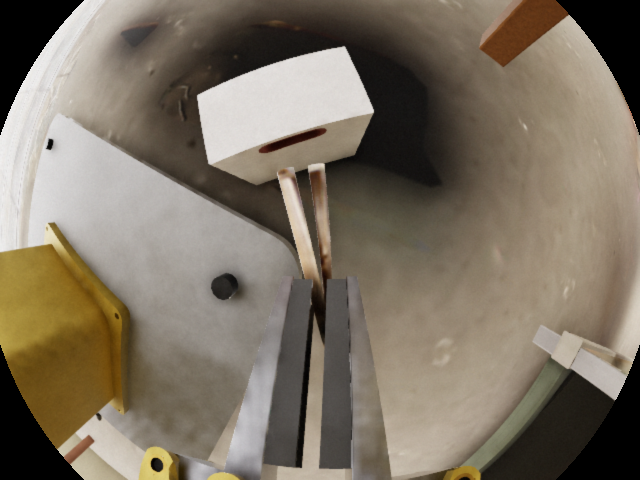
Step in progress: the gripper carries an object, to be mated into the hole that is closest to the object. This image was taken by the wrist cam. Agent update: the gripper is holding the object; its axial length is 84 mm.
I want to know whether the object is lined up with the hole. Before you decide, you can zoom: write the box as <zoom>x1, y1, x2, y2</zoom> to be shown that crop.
<zoom>180, 70, 470, 360</zoom>
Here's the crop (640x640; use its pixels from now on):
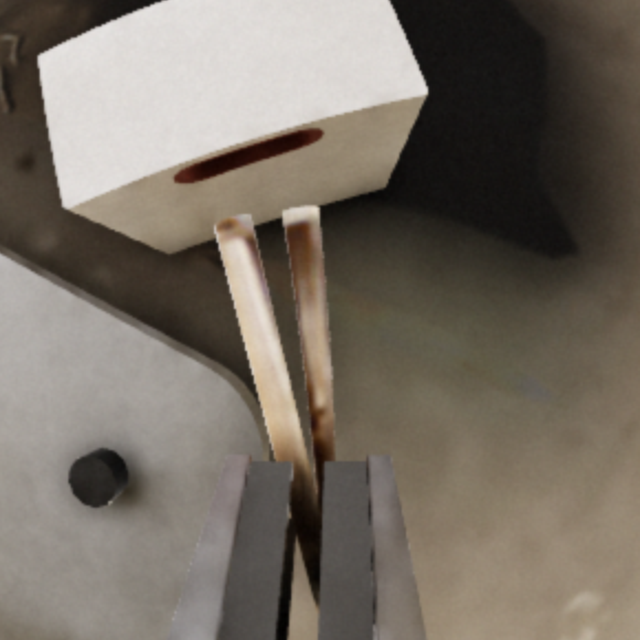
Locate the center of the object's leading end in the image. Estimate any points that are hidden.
[264, 211]
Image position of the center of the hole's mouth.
[248, 156]
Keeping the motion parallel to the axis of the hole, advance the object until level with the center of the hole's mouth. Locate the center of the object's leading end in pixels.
[248, 159]
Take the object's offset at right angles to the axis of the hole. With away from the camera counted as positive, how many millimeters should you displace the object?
-2 mm
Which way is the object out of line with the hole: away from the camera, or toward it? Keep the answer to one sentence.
It is out of line away from the camera.
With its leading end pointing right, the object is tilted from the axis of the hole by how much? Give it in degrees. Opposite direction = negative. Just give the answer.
+6
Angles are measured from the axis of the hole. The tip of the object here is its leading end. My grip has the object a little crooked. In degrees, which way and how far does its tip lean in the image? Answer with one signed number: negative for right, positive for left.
-6°
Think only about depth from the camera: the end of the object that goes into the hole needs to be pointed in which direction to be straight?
Toward the camera
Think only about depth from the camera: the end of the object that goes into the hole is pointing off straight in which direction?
Away from the camera
